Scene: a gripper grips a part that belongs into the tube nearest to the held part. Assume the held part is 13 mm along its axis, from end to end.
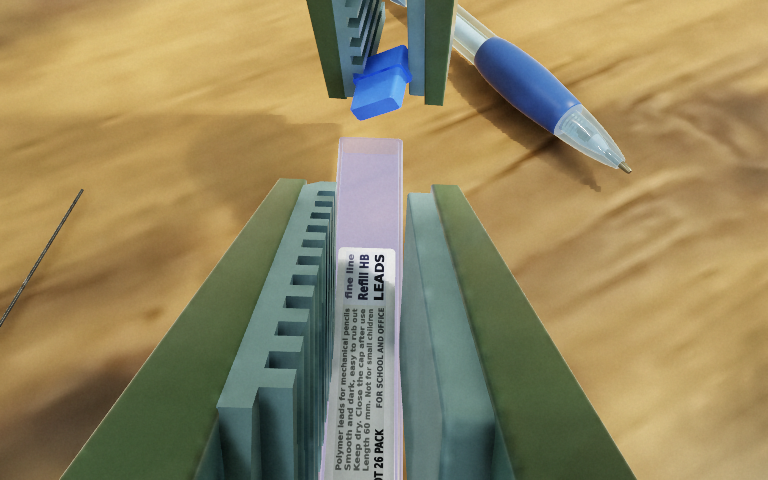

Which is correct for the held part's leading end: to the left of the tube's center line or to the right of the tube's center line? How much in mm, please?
1 mm right
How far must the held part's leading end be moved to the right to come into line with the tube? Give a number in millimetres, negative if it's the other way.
-1
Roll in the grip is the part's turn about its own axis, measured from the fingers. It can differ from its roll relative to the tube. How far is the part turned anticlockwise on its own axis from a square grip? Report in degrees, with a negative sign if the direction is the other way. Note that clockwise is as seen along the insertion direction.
-28
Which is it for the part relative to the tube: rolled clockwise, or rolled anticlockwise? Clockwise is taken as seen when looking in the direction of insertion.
clockwise
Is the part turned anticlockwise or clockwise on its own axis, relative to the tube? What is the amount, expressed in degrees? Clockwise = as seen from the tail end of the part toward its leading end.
33 degrees clockwise
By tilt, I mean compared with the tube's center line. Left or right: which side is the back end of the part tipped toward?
Right
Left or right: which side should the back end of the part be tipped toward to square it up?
Left
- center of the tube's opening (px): (370, 146)
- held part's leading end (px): (375, 109)
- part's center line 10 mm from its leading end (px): (384, 70)
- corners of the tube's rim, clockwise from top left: (342, 138), (399, 140), (398, 155), (342, 153)
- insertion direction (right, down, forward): [-0.01, 0.84, -0.54]
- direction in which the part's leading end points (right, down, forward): [-0.16, 0.83, -0.54]
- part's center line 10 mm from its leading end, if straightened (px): (376, 70)
